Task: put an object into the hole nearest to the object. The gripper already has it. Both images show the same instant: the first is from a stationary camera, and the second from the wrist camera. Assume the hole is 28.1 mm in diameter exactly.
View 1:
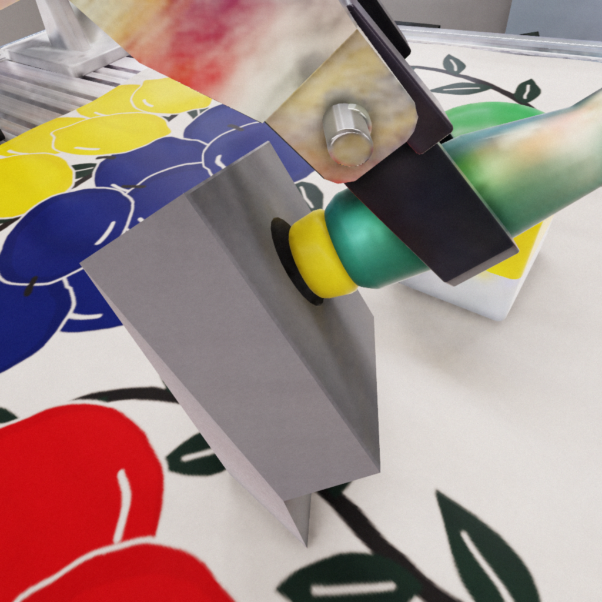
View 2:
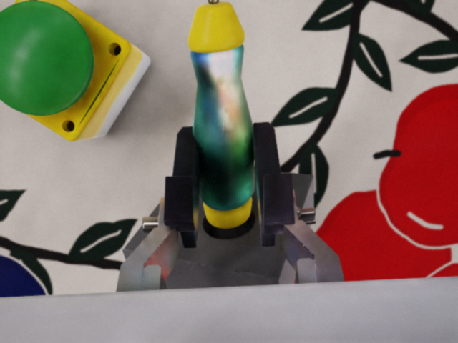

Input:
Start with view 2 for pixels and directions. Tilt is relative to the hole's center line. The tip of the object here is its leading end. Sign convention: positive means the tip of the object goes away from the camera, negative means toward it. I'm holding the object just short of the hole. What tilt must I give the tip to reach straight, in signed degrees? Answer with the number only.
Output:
3
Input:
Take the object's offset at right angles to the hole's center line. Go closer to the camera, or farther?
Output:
Closer.
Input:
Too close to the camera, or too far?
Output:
Too far.
